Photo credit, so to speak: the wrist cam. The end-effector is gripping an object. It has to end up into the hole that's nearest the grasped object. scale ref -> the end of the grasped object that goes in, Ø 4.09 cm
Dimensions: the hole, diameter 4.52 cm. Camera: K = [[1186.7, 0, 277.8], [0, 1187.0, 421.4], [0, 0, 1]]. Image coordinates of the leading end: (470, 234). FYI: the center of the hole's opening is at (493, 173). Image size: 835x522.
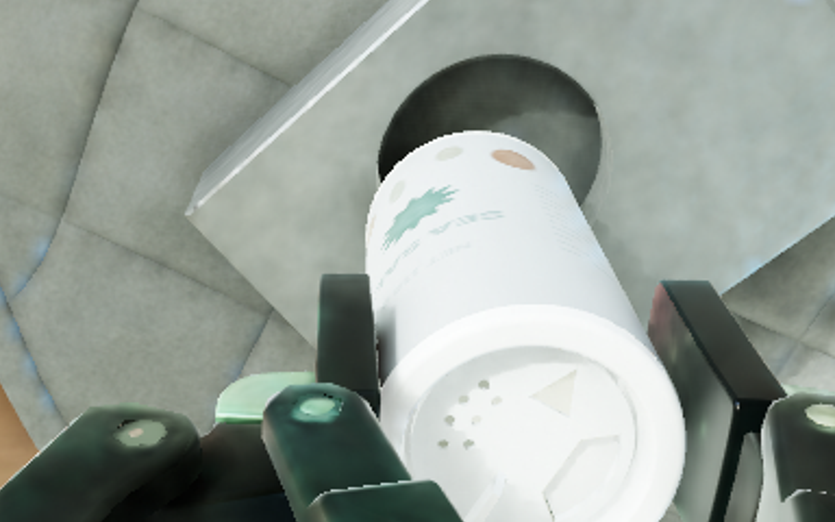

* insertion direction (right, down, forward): [0.08, -0.49, 0.87]
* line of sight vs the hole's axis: 18°
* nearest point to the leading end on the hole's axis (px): (494, 179)
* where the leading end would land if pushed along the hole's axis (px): (469, 228)
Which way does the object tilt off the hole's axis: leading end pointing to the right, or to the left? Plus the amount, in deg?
left, 1°
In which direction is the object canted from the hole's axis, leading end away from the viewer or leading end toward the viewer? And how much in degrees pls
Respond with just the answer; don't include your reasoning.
away, 1°
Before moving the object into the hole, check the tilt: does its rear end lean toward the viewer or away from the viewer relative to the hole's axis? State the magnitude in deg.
toward, 1°
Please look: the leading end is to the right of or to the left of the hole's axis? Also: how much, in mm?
left, 6.6 mm
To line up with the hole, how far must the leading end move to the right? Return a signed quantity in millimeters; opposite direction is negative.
6.6
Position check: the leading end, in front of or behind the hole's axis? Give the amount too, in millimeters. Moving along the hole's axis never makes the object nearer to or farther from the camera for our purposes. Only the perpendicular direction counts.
behind, 9.8 mm
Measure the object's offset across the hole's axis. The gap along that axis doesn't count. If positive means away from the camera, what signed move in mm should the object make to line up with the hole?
-9.8 mm
